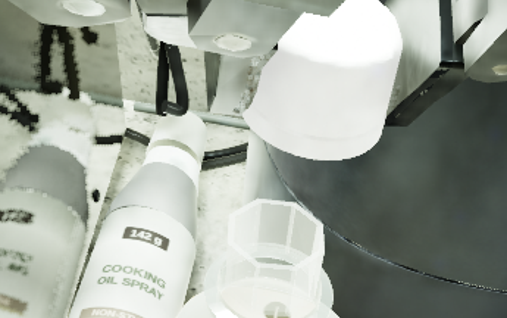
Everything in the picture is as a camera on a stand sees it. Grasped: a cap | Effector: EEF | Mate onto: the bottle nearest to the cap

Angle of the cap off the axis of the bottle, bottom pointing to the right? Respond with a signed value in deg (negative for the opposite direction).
-1.4
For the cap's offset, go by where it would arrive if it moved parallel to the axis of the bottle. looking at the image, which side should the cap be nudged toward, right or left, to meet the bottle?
left
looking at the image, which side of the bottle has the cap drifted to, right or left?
right
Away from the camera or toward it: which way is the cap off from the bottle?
away
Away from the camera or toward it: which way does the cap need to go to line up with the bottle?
toward
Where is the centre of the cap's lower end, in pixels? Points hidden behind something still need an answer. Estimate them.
(311, 112)
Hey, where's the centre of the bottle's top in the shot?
(276, 233)
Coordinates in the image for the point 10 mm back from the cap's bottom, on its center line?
(320, 66)
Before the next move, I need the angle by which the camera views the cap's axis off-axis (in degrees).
55.3
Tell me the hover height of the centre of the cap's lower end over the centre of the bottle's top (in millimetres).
31
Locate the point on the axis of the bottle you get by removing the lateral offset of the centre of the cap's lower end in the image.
(290, 119)
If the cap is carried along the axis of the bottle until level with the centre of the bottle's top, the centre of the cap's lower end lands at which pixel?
(294, 225)
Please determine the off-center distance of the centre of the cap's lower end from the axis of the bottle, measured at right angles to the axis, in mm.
5
